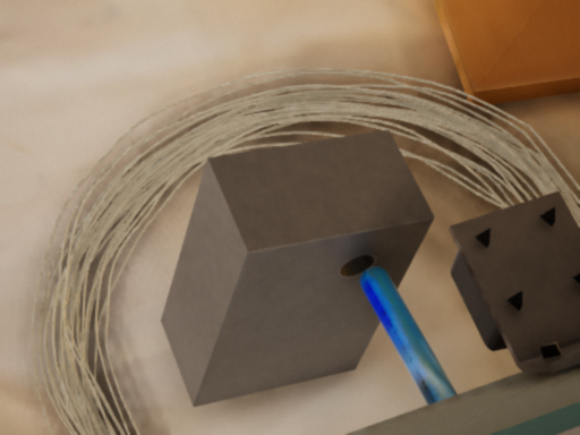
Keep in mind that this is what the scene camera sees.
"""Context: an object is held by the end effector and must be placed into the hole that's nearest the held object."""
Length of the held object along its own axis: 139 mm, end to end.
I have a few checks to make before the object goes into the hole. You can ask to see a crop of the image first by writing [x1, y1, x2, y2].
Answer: [290, 230, 420, 360]
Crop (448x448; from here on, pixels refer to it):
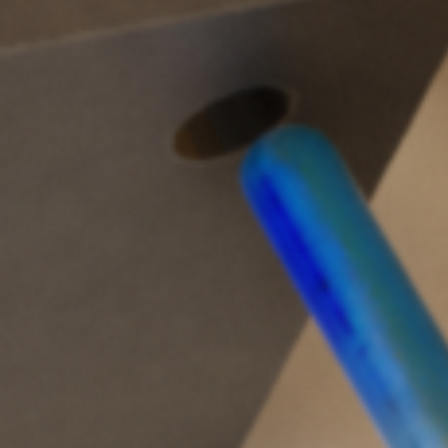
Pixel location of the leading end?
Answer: (276, 146)
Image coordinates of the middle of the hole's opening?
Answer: (231, 123)
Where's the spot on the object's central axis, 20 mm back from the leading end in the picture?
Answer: (370, 313)
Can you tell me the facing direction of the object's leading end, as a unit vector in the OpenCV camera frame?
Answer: [-0.37, -0.69, 0.62]
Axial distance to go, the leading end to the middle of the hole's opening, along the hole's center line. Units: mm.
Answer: 3 mm
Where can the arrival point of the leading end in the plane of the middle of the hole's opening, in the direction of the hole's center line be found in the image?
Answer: (261, 115)
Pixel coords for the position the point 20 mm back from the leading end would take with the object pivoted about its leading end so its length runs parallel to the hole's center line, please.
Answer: (366, 332)
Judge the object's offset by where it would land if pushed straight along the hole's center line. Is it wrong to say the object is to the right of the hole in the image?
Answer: No
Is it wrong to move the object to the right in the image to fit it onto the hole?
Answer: Yes
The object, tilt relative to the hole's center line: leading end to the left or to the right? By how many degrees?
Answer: 3° left
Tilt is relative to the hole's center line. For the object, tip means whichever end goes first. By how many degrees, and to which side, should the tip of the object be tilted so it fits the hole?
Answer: 3° to the right
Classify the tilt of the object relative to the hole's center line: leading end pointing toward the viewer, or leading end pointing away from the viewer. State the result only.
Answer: away
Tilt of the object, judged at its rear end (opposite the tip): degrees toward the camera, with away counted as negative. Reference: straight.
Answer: 8°
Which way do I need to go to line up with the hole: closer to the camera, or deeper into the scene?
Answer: Closer to the camera.
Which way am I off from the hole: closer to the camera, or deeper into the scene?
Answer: Deeper into the scene.
